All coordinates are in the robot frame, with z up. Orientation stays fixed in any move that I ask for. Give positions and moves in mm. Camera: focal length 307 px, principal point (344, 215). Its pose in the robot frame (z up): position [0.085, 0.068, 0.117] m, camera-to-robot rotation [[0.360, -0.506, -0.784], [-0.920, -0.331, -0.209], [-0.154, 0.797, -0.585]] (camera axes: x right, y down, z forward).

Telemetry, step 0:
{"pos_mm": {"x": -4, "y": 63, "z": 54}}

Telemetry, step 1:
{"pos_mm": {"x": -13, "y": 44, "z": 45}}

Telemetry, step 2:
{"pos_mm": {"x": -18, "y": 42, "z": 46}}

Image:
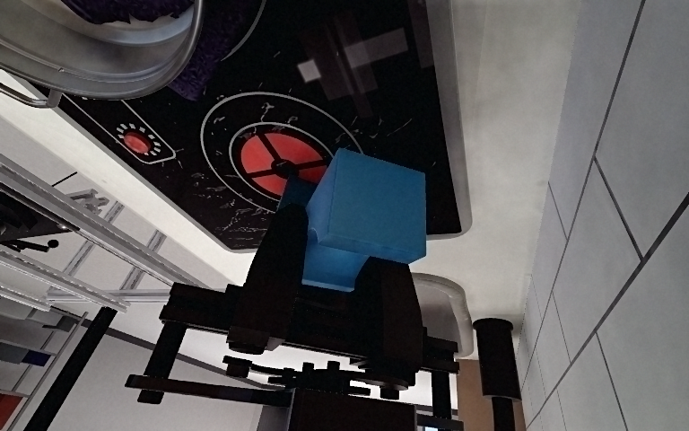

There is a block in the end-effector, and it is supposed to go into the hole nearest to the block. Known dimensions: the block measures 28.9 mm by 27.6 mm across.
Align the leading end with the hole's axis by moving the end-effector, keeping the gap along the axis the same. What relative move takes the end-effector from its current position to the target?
{"x": 0, "y": 1, "z": 2}

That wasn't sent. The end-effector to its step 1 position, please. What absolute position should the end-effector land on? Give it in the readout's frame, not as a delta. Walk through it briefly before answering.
Now at {"x": -18, "y": 42, "z": 46}
Move by {"x": 5, "y": 2, "z": -1}
x: -18 + 5 = -13
y: 42 + 2 = 44
z: 46 - 1 = 45
So: {"x": -13, "y": 44, "z": 45}

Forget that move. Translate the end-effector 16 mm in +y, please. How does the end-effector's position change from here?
{"x": 0, "y": 16, "z": 0}
